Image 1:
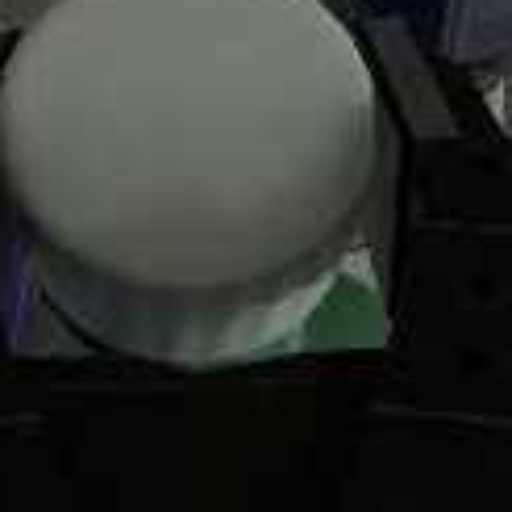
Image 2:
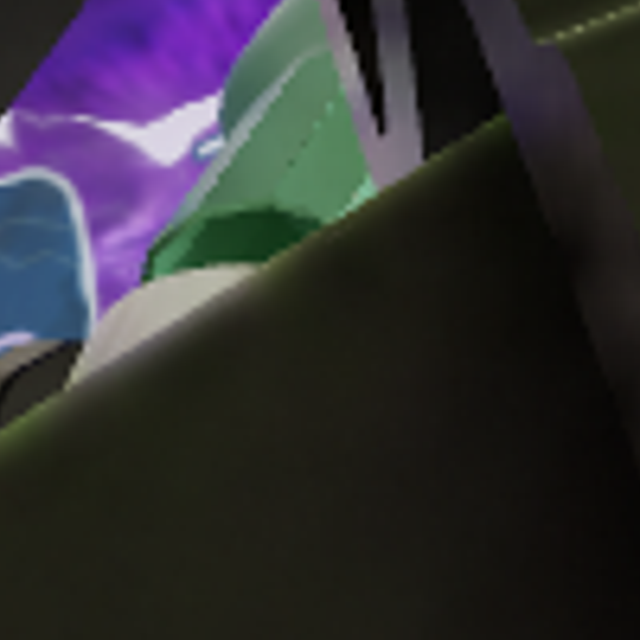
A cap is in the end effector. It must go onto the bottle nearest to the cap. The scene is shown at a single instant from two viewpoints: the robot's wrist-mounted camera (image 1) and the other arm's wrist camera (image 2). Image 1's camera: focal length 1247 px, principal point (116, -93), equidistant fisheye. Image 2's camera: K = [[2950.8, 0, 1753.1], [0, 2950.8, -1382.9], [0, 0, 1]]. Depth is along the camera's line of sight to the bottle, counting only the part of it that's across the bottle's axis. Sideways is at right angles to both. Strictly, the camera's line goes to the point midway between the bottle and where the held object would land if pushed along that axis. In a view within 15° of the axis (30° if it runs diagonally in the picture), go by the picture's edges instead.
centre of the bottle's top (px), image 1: (168, 242)
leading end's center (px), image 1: (187, 211)
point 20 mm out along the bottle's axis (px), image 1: (157, 160)
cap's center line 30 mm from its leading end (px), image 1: (188, 122)
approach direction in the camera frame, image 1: [0.10, 0.71, 0.69]
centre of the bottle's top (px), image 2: (274, 319)
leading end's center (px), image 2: (266, 367)
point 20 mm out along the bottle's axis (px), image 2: (192, 445)
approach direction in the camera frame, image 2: [0.02, -0.22, 0.97]
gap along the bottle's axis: 7.9 mm
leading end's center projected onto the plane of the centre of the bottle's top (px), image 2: (296, 319)
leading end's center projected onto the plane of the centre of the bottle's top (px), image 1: (190, 241)
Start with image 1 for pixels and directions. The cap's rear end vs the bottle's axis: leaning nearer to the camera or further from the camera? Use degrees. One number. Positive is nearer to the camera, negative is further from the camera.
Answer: 13
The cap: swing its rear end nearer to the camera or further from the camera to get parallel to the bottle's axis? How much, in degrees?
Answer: further, 13°
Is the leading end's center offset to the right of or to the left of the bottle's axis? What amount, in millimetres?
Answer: right, 3.0 mm
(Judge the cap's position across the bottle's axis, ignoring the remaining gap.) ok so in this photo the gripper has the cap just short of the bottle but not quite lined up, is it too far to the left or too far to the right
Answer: too far to the right
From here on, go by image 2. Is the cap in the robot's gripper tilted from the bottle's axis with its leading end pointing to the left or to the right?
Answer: left
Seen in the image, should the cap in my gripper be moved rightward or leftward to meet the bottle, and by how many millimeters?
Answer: Leftward, 2.5 mm
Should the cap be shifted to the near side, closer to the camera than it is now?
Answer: No
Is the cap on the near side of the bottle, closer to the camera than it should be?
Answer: Yes
